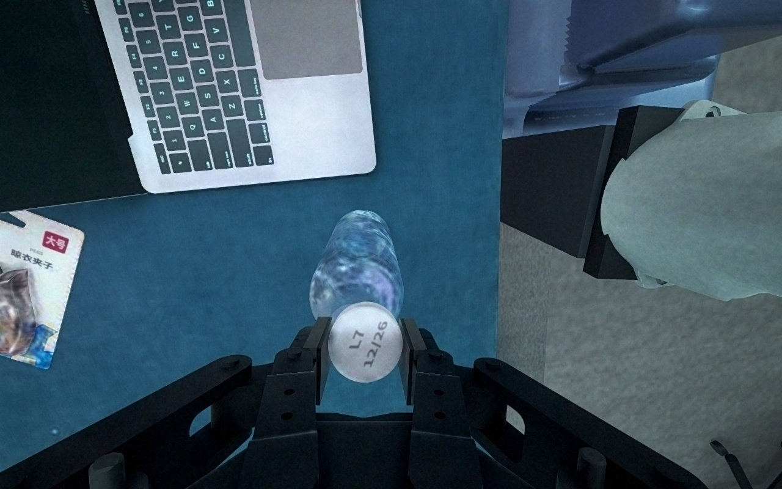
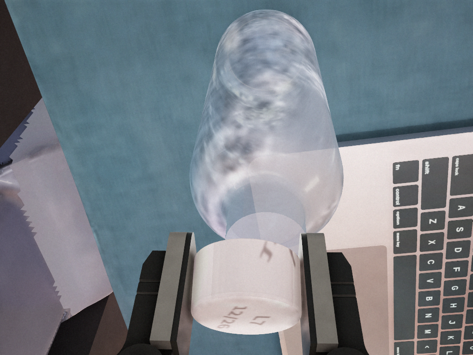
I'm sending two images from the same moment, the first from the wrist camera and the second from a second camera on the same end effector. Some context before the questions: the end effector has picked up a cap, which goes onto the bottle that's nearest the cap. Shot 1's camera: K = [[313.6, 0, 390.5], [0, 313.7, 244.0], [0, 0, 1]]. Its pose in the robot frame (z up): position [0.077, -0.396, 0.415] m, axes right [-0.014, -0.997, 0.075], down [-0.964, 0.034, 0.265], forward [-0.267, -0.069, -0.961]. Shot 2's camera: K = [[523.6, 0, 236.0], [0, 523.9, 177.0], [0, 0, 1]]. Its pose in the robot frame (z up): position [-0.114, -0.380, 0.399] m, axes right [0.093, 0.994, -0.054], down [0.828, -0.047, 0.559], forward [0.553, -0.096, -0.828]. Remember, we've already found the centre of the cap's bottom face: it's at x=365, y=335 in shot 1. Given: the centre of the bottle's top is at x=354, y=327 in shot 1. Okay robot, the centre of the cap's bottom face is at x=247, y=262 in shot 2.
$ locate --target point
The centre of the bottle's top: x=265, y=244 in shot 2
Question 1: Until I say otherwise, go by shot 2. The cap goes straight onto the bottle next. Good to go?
Not yet. Swing the cap's back end 22° to the near side, pivoting on its leading end. Move the cap 5.6 mm right. Then guide it straight on.
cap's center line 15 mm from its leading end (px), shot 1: x=366, y=342
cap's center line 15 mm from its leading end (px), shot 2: x=245, y=310
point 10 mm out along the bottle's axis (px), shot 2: x=265, y=266
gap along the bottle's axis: 8.1 mm
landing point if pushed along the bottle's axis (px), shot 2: x=248, y=245
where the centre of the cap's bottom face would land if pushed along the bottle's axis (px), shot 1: x=365, y=327
